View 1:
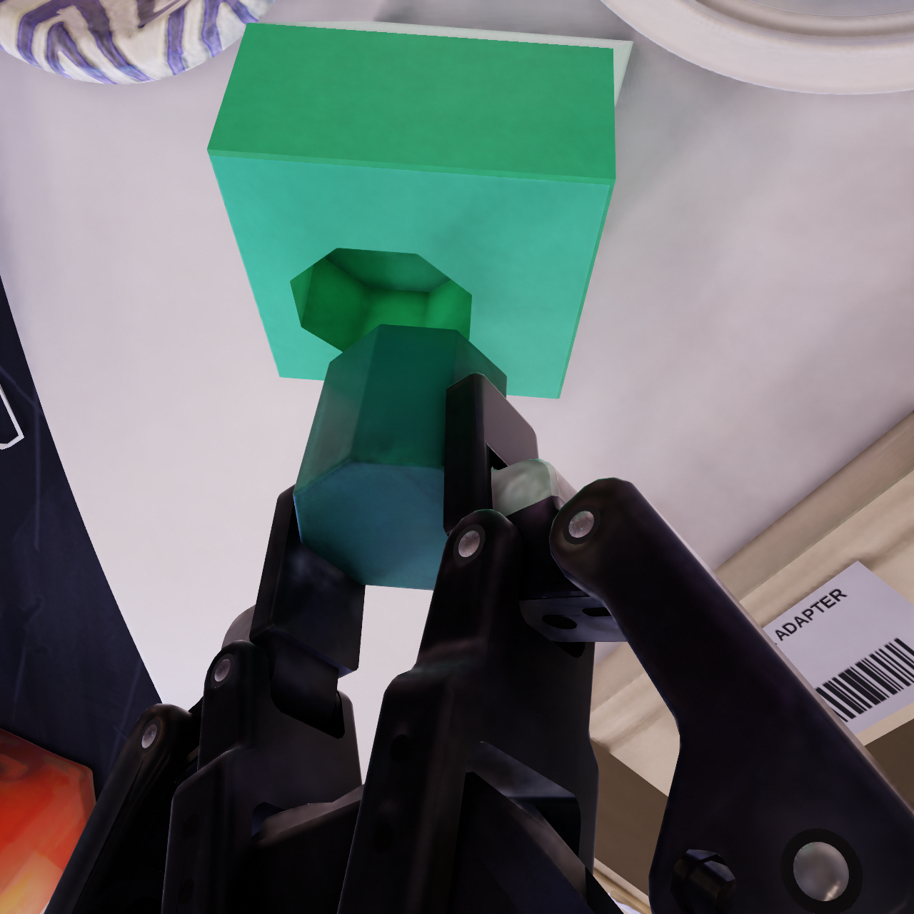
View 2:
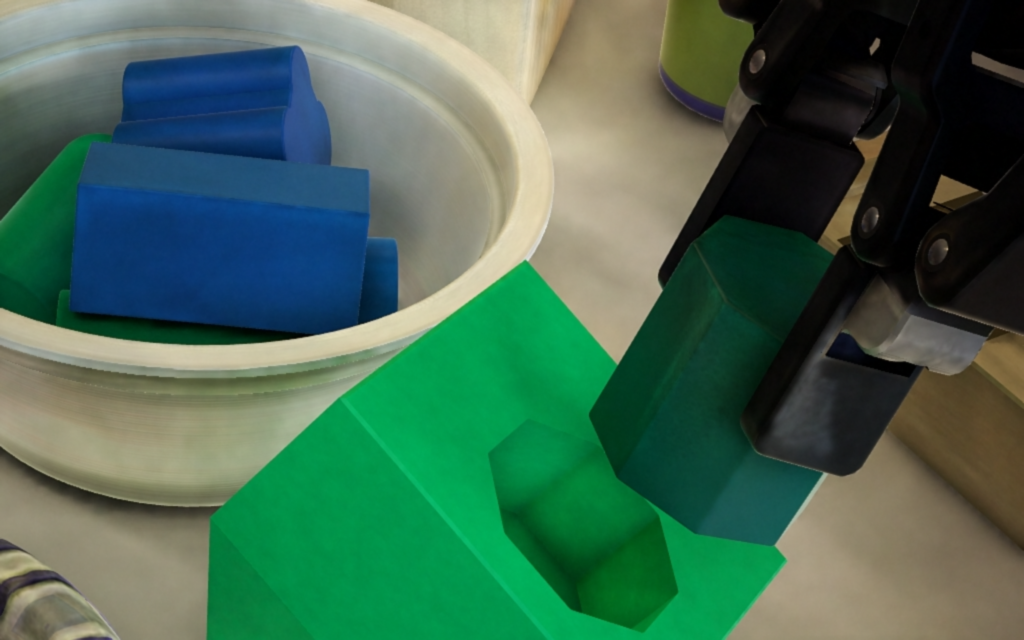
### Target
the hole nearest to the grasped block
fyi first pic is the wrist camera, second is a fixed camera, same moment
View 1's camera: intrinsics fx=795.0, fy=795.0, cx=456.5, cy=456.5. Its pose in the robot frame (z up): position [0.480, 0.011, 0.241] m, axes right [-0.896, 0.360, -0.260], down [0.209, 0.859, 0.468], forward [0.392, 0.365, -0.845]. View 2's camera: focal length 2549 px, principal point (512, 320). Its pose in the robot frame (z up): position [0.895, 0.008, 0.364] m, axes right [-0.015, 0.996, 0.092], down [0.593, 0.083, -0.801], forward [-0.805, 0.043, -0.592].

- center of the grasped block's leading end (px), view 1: (418, 395)
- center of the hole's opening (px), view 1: (383, 311)
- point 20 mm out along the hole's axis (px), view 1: (371, 384)
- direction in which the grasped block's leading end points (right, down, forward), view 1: [0.07, -0.72, 0.69]
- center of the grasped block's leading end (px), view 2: (695, 464)
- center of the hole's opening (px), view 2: (584, 523)
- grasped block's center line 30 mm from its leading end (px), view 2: (779, 333)
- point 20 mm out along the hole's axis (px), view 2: (661, 461)
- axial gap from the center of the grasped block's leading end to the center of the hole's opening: 18.9 mm
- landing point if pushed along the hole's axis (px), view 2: (623, 522)
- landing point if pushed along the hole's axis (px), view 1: (426, 327)
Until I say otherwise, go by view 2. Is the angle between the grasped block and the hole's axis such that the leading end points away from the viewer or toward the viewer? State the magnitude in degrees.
away, 1°
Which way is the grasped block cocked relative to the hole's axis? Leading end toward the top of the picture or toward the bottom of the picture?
down
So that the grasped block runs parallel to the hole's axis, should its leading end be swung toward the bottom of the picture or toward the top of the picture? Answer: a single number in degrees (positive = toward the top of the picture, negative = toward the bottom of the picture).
16
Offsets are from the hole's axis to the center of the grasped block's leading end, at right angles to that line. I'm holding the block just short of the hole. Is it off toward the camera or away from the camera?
It's off away from the camera.
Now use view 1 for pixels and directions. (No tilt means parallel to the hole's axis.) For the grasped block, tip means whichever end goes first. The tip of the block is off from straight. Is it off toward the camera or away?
away
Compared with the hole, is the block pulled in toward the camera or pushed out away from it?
Pushed out
